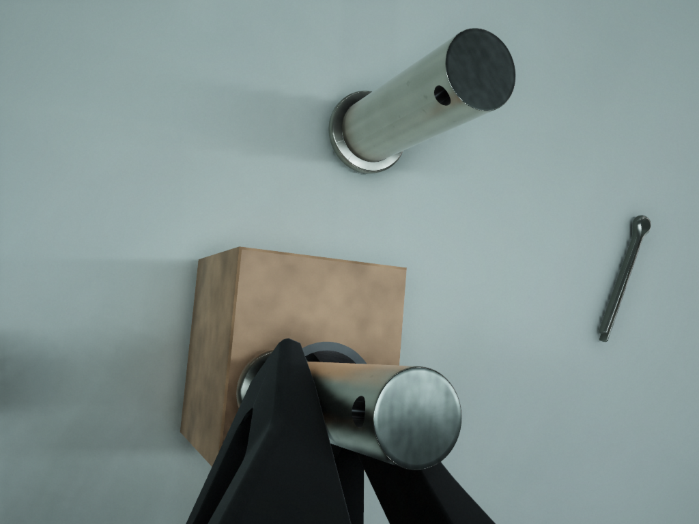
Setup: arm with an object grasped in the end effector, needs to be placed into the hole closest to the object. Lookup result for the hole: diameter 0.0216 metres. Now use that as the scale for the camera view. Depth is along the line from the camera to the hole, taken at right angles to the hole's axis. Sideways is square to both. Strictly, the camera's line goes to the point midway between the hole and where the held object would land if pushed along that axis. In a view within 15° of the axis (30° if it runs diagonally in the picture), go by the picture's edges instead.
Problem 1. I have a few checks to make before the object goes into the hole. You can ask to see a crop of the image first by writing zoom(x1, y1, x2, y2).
zoom(60, 164, 420, 524)
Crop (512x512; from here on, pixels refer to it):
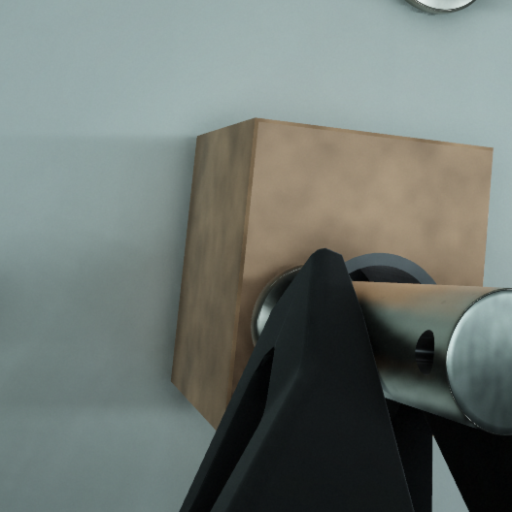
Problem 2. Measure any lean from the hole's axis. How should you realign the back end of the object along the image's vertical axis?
Tilt it down
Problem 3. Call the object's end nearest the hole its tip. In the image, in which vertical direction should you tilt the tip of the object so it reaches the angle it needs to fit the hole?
Up
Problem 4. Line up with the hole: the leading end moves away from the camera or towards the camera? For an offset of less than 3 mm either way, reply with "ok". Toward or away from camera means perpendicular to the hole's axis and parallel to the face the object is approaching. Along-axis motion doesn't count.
Away
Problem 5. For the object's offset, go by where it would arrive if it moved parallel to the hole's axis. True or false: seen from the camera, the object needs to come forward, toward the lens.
False
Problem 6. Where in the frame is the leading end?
(308, 323)
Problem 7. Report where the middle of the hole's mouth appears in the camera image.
(377, 333)
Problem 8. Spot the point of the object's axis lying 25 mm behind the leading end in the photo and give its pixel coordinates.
(366, 334)
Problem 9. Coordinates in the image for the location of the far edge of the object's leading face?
(361, 343)
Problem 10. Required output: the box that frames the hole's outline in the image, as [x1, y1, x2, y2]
[312, 265, 438, 401]
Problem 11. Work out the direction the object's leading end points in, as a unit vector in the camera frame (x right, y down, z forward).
[-0.40, 0.12, 0.91]
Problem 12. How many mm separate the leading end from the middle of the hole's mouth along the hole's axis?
1.5 mm
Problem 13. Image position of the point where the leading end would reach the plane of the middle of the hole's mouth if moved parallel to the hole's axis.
(305, 322)
